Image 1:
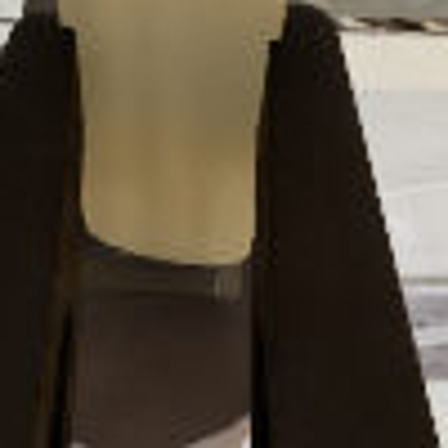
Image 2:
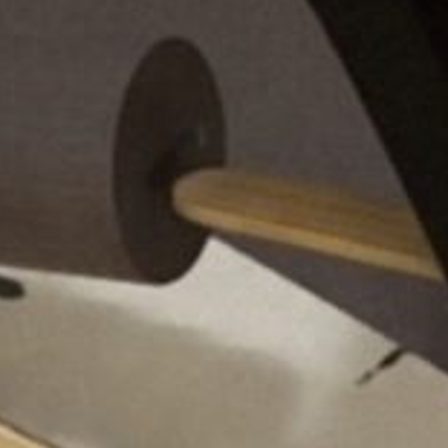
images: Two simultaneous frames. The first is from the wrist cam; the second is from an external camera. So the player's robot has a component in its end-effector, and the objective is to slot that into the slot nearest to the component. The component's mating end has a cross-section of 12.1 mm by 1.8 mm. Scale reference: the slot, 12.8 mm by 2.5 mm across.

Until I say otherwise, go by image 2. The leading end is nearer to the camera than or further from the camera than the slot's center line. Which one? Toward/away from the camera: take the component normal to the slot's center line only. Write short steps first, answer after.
Leading end at (178, 186), slot at (173, 161)
Gap along the axis ≈ 1.5 mm
Pushed straight in, it lands at (166, 185)
Its miss has a component of 5.6 px nearer to the camera
Scale that way ≈ 4.22 px/mm
Offset = 5.6 / 4.22 = 1.3 mm
=> nearer
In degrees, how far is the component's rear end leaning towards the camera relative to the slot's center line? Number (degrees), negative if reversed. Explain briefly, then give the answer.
If it were straight, the component would be seen about 63° from end-on
It's seen about 67° from end-on
Its rear end leans 67 - 63 = 4° further from the camera, so its leading end points nearer to the camera
=> -4
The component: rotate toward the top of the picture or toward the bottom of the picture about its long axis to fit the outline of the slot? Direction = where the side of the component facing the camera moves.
down
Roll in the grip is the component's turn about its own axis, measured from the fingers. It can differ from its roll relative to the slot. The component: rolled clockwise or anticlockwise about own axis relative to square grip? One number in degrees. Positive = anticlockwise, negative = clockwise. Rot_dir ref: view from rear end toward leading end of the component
-8
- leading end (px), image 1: (168, 250)
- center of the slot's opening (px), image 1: (134, 273)
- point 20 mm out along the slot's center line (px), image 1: (129, 230)
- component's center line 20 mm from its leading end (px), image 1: (168, 169)
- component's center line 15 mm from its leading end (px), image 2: (309, 214)
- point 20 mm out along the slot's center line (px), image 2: (345, 177)
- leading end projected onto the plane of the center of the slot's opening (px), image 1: (168, 253)
